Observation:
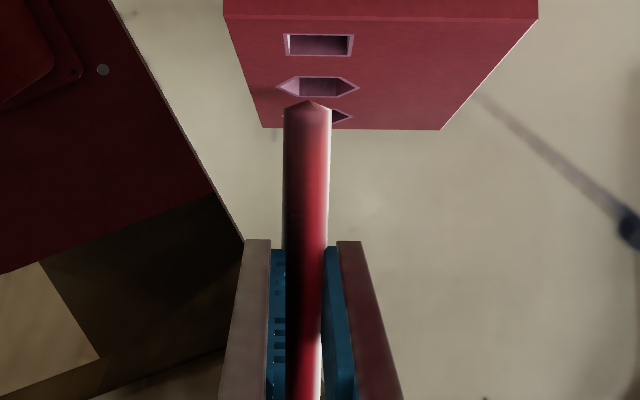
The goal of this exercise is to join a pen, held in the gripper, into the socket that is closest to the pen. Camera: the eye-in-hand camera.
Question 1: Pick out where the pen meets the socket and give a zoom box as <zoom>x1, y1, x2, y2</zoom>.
<zoom>190, 0, 450, 260</zoom>
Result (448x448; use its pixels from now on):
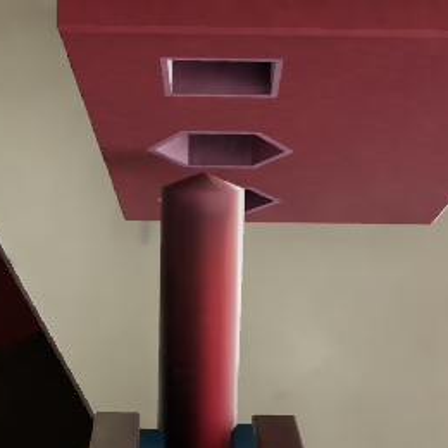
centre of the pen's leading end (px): (203, 171)
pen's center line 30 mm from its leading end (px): (197, 400)
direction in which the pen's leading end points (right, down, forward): [0.03, -0.96, -0.28]
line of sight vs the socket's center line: 75°
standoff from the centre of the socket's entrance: 3 mm
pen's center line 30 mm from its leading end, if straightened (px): (199, 413)
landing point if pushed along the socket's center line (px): (203, 150)
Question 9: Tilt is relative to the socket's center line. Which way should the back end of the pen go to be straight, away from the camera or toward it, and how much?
Toward the camera, 22 degrees.
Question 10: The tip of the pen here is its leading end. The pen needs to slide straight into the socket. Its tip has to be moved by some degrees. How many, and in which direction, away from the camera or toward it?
22 degrees, away from the camera.
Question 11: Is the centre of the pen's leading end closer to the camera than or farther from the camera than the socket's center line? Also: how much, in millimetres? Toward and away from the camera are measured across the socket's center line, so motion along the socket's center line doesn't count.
0 mm
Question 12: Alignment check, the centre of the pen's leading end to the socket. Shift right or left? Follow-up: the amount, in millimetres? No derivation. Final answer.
right, 2 mm
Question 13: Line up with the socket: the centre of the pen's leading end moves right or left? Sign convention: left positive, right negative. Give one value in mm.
-2
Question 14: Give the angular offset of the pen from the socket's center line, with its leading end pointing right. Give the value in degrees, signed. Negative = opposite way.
1
